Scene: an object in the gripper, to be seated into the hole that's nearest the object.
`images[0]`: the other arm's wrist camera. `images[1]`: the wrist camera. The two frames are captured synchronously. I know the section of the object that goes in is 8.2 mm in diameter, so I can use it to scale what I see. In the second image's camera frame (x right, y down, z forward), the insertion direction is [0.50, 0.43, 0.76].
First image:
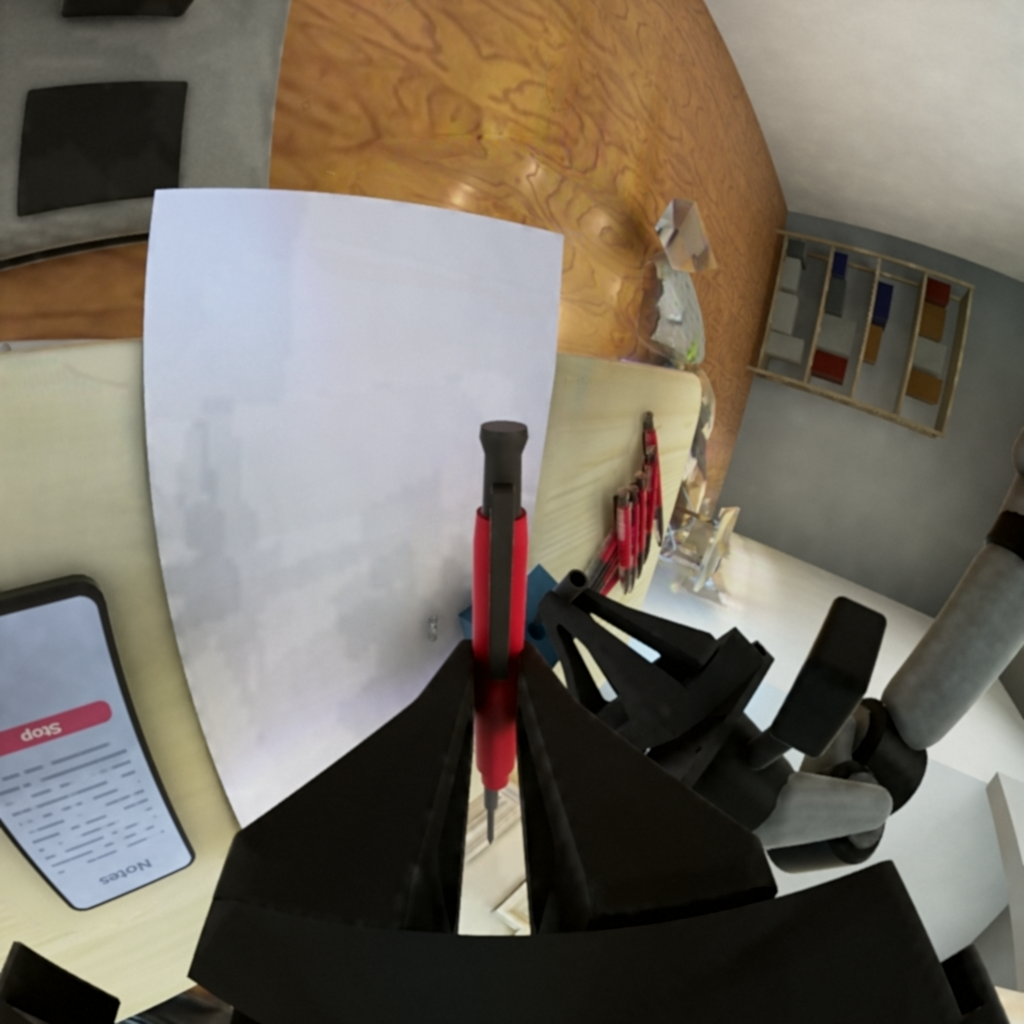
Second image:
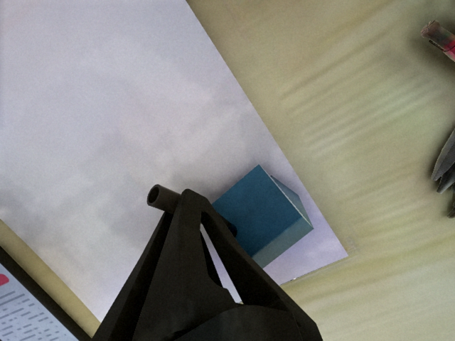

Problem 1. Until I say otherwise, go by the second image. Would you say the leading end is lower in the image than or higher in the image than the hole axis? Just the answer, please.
higher
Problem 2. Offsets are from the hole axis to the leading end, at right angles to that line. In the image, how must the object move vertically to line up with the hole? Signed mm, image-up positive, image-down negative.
-4 mm
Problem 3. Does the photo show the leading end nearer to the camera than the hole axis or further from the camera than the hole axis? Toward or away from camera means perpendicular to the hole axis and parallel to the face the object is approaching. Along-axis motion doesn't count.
further
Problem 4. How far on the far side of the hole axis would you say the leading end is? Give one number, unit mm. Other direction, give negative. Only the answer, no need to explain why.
2
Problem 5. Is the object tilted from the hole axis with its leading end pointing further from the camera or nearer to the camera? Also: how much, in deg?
nearer, 11°
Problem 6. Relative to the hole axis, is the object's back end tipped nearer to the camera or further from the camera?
further
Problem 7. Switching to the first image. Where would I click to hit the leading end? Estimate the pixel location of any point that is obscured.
(534,623)
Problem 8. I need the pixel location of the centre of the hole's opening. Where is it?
(536,630)
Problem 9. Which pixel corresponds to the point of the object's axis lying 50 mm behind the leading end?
(575,581)
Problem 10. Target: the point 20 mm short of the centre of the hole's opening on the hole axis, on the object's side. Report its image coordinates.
(558,615)
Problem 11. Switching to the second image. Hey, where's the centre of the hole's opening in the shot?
(228,232)
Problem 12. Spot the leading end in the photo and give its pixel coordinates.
(229,225)
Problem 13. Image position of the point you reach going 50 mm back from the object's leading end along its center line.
(157,196)
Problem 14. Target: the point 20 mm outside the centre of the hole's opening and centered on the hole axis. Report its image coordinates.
(209,222)
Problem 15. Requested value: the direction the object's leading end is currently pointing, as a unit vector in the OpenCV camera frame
[0.67, 0.40, 0.63]
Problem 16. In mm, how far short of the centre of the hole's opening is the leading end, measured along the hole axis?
0 mm
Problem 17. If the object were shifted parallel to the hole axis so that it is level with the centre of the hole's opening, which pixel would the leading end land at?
(229,225)
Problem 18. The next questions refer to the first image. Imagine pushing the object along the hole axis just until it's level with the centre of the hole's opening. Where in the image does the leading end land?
(534,623)
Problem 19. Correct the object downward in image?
Yes
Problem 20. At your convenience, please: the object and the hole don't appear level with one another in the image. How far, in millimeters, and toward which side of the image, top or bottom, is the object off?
Toward the top, 4 mm
